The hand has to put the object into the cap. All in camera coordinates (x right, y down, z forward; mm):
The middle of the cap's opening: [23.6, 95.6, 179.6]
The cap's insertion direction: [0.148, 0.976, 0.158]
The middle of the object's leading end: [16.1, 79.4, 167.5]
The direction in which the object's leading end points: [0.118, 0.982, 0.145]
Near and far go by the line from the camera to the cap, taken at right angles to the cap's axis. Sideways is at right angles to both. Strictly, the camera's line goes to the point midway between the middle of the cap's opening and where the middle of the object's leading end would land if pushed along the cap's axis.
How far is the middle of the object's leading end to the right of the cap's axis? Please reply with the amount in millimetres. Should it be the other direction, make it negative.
-4.6
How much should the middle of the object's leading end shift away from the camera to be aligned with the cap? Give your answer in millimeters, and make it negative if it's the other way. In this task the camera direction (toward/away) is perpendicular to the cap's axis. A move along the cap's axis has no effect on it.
+9.5
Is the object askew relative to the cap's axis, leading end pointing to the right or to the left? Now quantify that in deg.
Left, 2°
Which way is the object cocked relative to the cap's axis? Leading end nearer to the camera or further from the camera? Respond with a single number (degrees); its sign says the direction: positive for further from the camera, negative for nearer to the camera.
-1
